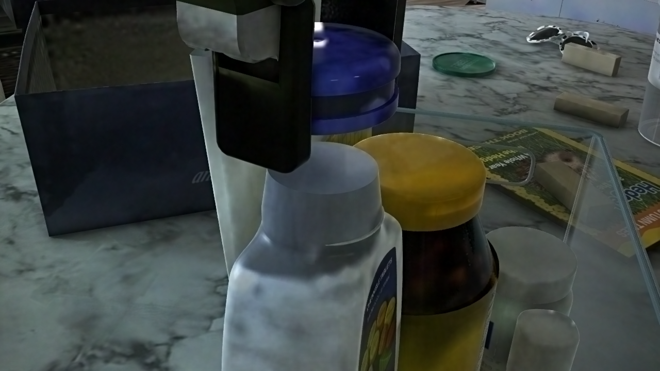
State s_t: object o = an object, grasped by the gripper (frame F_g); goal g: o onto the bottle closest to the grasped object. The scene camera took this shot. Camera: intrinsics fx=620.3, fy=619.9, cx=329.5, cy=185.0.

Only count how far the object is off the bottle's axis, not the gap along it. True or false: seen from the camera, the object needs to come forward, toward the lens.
False
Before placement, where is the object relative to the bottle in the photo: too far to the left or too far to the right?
It's too far to the left.
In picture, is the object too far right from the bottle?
No
